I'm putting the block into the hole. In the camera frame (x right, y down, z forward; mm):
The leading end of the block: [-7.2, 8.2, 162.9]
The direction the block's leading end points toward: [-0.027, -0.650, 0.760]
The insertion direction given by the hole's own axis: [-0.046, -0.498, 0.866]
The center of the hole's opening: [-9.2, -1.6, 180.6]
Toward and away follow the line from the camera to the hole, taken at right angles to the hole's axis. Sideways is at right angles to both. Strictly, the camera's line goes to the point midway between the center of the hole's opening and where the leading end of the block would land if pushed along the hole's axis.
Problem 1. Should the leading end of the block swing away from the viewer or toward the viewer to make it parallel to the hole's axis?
Away

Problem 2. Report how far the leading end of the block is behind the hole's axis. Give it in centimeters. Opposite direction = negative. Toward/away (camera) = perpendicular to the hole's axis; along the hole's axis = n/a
-0.03

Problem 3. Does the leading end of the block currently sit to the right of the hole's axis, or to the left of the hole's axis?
Right

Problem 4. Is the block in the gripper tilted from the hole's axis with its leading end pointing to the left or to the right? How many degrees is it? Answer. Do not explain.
1° right
